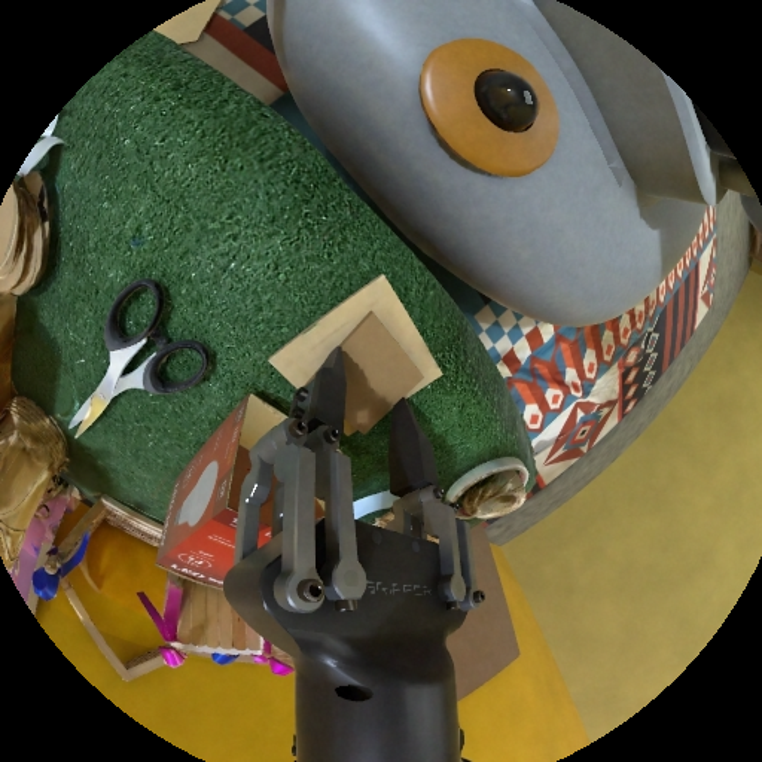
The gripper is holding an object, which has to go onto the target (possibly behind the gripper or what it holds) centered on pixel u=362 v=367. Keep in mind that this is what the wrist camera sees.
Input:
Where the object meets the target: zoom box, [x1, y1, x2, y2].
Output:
[230, 210, 560, 540]
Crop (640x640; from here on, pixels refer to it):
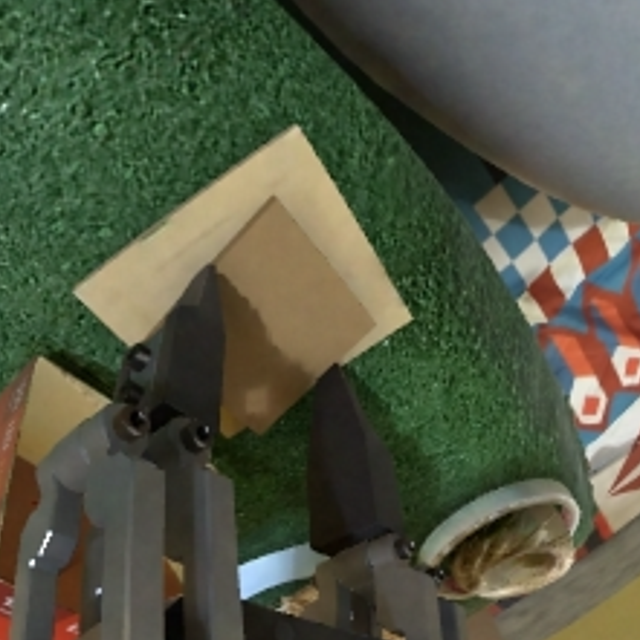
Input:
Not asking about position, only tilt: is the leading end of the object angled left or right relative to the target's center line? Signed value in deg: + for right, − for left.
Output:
-1.1
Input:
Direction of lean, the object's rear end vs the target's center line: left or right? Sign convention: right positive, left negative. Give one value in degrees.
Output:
1.1
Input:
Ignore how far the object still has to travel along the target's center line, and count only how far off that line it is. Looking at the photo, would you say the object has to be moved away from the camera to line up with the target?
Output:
No
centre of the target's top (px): (257, 305)
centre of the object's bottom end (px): (263, 324)
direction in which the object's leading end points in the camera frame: [-0.23, -0.51, 0.83]
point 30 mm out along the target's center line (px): (277, 368)
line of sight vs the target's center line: 31.9°
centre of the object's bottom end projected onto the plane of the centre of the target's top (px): (262, 321)
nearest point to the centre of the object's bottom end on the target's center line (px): (258, 308)
